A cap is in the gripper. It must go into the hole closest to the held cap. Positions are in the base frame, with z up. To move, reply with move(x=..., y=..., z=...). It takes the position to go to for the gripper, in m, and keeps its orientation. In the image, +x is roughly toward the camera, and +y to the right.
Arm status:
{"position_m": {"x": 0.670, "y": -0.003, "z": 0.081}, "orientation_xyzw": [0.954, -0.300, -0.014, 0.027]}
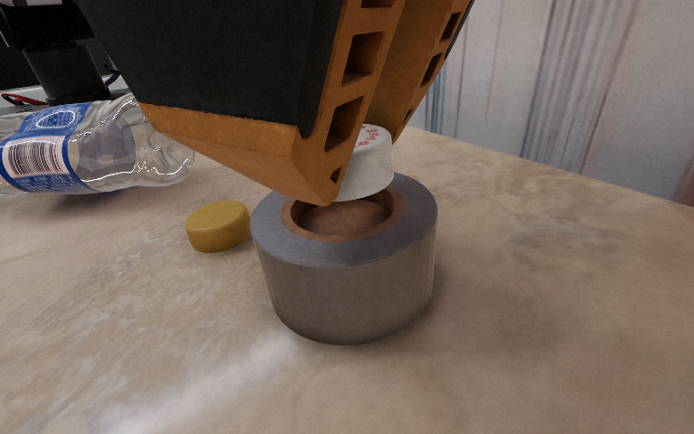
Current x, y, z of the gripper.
{"x": 0.670, "y": -0.003, "z": 0.081}
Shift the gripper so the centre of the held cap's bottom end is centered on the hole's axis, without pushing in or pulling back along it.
move(x=0.669, y=-0.004, z=0.081)
